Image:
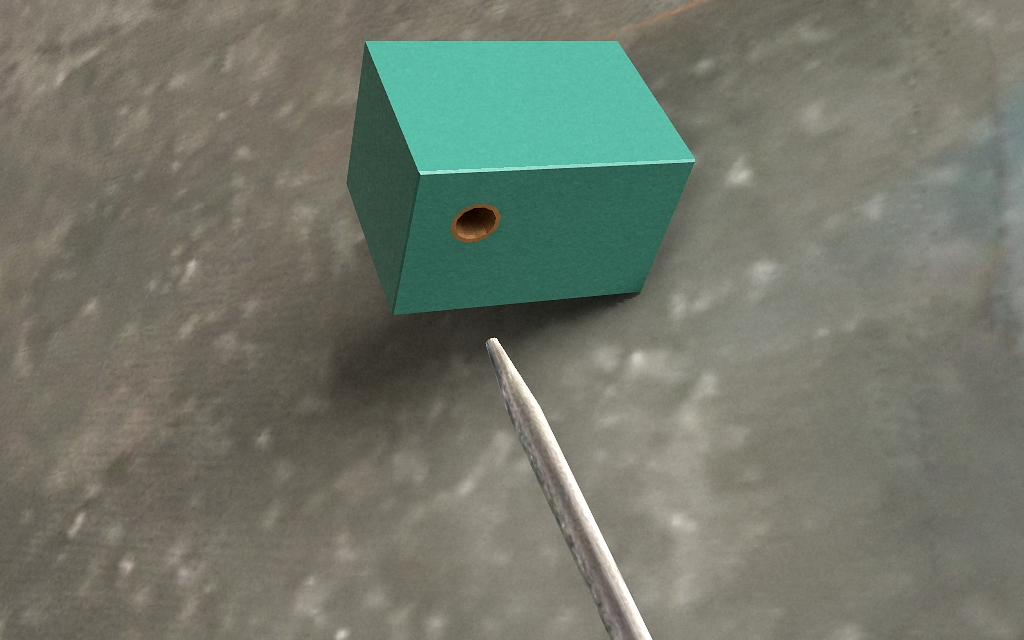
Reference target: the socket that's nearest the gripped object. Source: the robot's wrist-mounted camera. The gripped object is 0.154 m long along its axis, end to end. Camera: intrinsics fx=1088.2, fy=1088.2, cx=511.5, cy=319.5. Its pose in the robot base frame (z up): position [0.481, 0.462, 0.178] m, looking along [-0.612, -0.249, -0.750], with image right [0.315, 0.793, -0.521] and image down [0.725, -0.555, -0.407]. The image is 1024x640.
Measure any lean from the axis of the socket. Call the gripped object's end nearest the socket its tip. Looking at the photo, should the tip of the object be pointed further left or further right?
It should be pointed further right.

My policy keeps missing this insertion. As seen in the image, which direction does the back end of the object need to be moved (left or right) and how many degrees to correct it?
Left, 2 degrees

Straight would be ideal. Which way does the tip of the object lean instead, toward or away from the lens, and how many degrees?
Toward the lens, 8°

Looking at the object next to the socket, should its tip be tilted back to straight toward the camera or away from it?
Its tip should be tilted back away from the camera.

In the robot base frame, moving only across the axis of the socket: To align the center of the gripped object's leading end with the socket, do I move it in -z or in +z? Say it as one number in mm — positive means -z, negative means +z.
3.7

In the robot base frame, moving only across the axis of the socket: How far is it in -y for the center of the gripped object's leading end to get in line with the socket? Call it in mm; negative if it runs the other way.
-4.4

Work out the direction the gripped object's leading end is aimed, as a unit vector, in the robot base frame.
[-0.99, 0.01, 0.14]

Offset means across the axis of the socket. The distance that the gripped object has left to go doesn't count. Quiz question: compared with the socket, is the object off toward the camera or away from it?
Toward it

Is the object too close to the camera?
Yes.

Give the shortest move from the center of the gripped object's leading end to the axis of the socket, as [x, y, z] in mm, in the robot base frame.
[0.0, 4.4, -3.7]

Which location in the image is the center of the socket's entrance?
(475, 223)

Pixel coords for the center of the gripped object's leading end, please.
(491, 341)

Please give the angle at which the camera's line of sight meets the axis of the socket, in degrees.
47°

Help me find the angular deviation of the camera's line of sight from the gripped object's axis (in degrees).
61°

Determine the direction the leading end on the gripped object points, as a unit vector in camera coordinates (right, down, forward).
[-0.38, -0.78, 0.50]

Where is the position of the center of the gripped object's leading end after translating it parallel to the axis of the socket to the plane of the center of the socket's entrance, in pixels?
(444, 227)

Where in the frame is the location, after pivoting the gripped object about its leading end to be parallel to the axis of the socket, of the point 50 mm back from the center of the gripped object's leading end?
(606, 622)

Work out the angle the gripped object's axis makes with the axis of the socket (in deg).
8°
